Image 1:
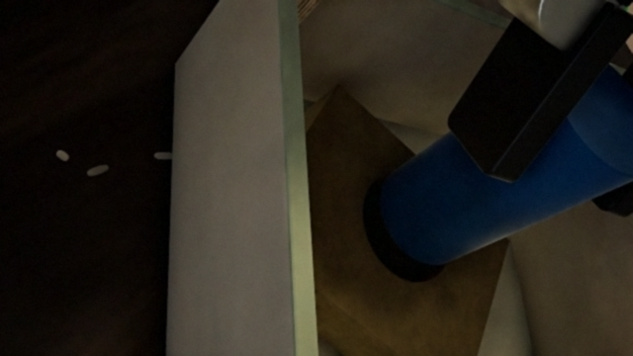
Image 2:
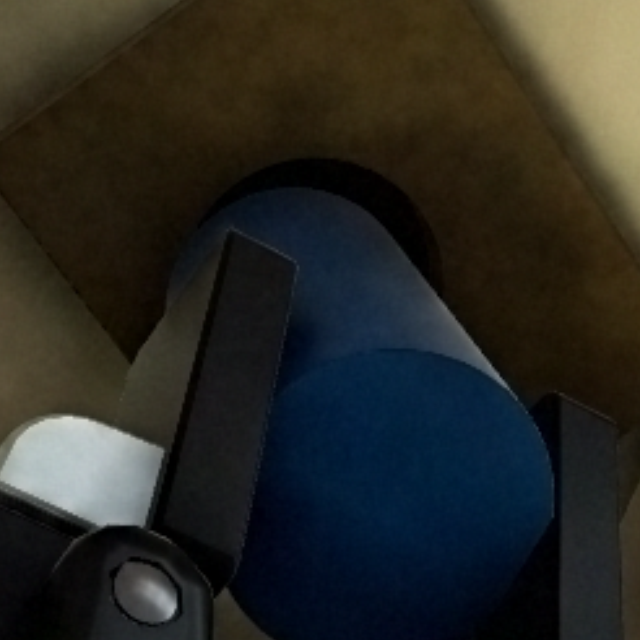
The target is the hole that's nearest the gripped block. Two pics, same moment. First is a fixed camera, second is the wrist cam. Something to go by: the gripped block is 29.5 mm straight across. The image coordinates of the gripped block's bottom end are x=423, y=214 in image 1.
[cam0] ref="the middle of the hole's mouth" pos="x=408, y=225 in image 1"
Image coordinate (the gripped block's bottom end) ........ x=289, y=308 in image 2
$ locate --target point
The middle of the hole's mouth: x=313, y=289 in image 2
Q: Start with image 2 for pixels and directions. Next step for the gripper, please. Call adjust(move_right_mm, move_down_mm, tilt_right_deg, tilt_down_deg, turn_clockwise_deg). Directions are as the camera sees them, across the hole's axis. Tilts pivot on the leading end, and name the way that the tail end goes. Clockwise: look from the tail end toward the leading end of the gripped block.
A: adjust(3.3, -1.3, -2, -4, 0)
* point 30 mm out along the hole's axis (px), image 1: x=490, y=191
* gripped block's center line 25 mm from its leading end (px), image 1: x=486, y=178
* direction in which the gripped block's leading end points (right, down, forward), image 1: [-0.48, 0.40, 0.78]
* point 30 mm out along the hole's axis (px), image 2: x=347, y=351
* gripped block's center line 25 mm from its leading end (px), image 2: x=322, y=378
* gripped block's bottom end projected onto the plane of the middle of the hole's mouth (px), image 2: x=286, y=301
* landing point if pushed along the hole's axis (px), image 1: x=414, y=218
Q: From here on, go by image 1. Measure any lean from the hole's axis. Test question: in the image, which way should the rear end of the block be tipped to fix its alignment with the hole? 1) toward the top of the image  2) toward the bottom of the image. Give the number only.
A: 2
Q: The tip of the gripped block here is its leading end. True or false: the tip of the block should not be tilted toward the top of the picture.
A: False
